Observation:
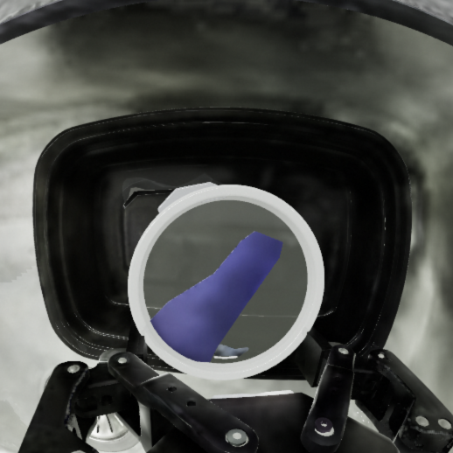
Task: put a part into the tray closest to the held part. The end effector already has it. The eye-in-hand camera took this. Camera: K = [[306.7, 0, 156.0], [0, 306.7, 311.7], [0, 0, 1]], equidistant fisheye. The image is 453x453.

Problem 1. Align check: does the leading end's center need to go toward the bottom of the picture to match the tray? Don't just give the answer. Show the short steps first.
Leading end at (225, 290), tray at (218, 251)
Gap along the axis ≈ 24.0 mm
Pushed straight in, it lands at (226, 277)
Its miss has a component of 24.7 px toward the bottom of the picture
Scale that way ≈ 1.83 px/mm
Offset = 24.7 / 1.83 = 13.5 mm
Answer: No
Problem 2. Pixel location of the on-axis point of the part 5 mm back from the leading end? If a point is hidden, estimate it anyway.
(227, 293)
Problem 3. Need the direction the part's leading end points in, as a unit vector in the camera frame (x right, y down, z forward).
[0.02, -0.34, 0.94]
